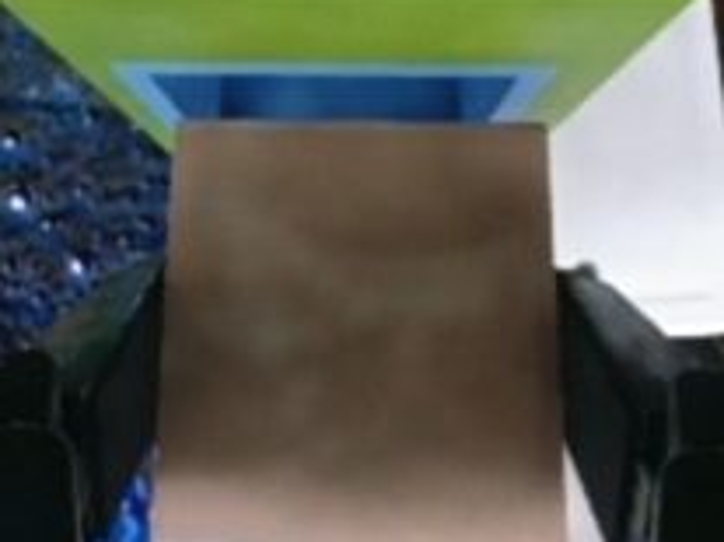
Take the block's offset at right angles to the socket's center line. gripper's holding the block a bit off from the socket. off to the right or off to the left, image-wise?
to the right
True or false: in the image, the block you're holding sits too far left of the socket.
False
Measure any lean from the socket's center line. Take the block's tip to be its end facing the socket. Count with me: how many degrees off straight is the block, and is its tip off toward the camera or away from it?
5 degrees, toward the camera.
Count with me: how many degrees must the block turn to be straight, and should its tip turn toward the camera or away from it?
5 degrees, away from the camera.
